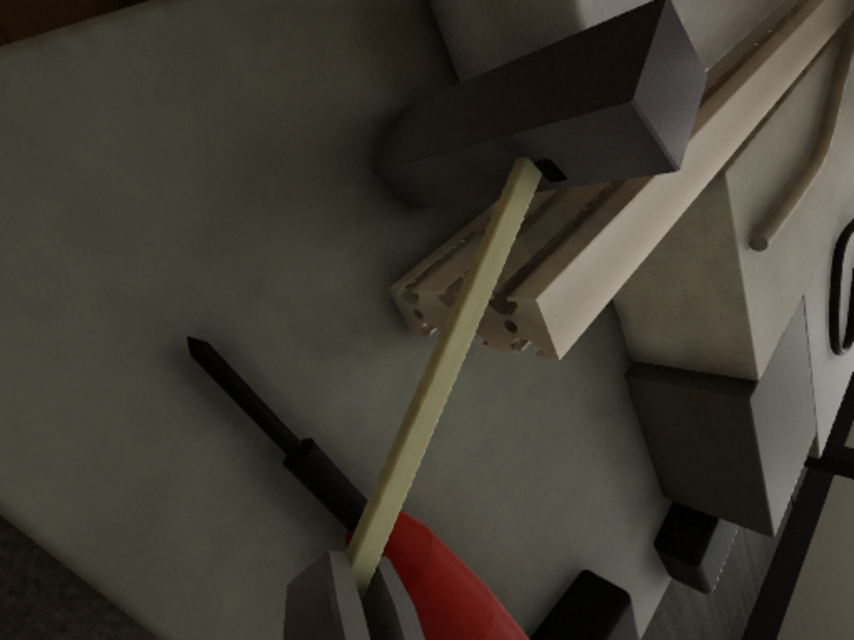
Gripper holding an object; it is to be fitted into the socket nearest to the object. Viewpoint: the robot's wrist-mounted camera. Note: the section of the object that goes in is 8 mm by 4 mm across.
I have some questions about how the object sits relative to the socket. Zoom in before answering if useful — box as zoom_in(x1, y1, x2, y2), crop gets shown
zoom_in(410, 50, 600, 240)
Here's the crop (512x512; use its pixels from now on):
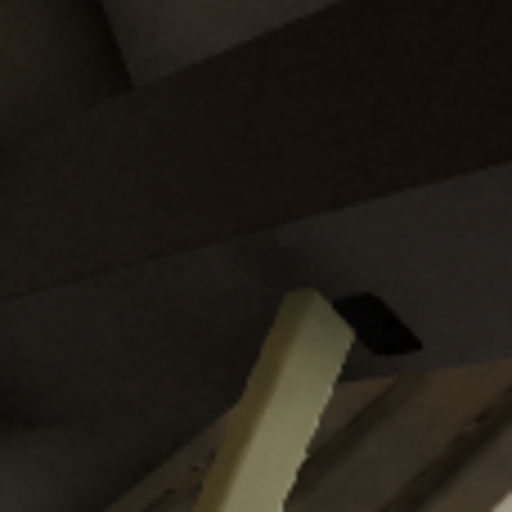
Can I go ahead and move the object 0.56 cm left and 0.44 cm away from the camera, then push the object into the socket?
No. That move goes the wrong way. Swing the object's tail end 3° right, pivoting on its leading end. Shift the object 0.56 cm right and 0.44 cm away from the camera. Then slide it straight in.
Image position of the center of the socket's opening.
(375, 325)
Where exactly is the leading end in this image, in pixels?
(322, 310)
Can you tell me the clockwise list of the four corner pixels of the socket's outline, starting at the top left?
(323, 301), (374, 290), (428, 350), (377, 358)
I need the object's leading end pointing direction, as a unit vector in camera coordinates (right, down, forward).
[0.40, -0.90, 0.16]
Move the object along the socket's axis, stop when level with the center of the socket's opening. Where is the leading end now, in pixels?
(331, 286)
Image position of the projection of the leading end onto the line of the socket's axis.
(367, 349)
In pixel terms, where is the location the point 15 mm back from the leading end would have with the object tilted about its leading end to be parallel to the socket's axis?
(274, 442)
